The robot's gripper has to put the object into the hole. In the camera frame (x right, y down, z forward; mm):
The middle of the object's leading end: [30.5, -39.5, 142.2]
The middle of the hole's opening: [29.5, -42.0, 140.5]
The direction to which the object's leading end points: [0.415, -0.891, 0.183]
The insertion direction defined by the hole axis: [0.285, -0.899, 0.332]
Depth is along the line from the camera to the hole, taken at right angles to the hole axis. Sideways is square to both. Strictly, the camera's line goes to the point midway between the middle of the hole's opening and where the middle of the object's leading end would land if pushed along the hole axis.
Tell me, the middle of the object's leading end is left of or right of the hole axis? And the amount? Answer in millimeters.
1 mm right
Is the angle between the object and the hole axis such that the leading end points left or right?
Right
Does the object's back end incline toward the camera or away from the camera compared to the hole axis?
Away
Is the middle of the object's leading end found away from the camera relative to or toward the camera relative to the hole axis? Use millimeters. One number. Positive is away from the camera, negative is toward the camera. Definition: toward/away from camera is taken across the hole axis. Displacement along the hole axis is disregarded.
2
